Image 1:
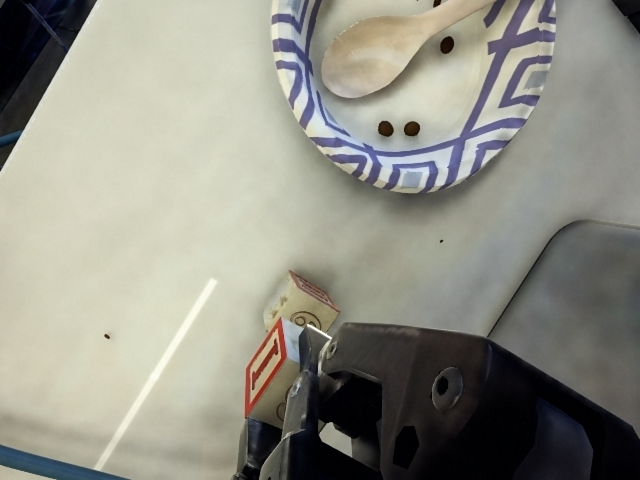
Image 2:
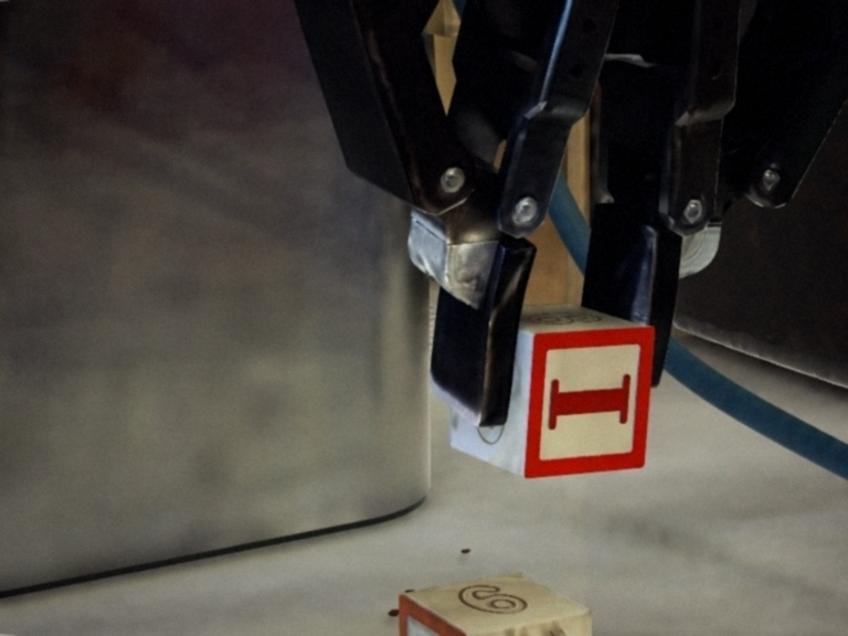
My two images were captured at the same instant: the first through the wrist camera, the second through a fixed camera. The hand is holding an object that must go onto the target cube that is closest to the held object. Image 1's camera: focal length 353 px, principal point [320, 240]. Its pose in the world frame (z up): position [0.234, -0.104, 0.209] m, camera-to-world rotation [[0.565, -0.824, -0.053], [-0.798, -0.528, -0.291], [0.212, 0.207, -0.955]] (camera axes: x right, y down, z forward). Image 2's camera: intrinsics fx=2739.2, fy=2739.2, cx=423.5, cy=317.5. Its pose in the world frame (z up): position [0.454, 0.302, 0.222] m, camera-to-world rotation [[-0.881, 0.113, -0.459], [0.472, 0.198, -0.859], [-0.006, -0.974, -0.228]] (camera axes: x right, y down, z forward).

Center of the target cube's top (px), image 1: [304, 322]
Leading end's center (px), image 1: [291, 356]
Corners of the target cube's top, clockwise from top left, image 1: [297, 285], [341, 312], [311, 356], [265, 331]
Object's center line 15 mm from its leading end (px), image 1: [295, 377]
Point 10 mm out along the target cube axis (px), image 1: [307, 330]
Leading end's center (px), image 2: [545, 457]
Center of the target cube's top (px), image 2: [494, 601]
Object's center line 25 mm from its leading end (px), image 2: [551, 338]
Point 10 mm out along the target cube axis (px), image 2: [494, 556]
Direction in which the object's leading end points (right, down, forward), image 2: [-0.05, 0.98, 0.17]
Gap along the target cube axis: 33.0 mm
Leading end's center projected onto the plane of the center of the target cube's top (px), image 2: [544, 608]
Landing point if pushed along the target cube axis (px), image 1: [283, 324]
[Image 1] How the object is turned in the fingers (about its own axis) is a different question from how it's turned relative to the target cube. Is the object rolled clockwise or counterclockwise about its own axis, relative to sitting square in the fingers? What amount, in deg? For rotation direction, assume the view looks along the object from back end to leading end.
Clockwise, 1.7 deg
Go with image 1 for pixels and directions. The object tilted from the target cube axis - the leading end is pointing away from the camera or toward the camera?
Toward
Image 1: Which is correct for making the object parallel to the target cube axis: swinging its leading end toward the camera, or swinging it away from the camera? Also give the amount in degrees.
Away, 4.0 deg
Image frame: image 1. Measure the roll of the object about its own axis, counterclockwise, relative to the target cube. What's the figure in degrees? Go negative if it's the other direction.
1.6
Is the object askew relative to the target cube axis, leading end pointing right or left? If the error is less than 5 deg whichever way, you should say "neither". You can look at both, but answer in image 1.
neither
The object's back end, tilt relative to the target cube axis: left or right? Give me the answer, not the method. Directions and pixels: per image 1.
Left
